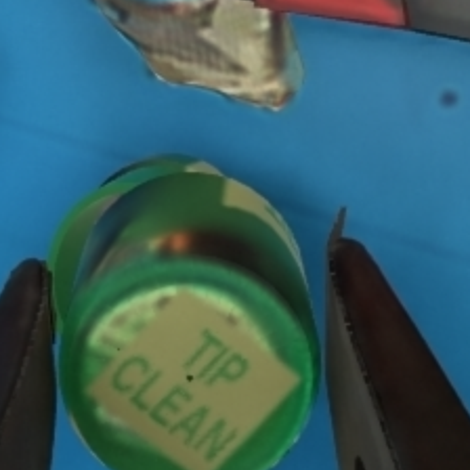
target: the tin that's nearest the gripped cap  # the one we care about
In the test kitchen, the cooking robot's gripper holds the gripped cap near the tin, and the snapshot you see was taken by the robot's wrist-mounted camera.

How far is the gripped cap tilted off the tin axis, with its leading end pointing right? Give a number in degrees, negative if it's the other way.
-14.0

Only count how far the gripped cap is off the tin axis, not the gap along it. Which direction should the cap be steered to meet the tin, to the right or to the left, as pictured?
It should be steered to the left.

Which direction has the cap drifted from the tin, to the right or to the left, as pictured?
It has drifted to the right.

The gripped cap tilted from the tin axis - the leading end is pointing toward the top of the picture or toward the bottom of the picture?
up

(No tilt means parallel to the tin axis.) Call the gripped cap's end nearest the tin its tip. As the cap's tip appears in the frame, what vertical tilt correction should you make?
Tip tilted down

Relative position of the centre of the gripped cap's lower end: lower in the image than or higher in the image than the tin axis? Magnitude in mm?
higher, 2.4 mm

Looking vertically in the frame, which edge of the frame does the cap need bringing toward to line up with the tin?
The bottom edge
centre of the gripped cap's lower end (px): (190, 284)
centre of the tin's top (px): (130, 281)
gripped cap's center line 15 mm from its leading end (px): (189, 365)
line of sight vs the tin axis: 24.5°
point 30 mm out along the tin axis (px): (37, 368)
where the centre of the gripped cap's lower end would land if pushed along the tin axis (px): (204, 268)
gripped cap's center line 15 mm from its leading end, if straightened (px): (156, 326)
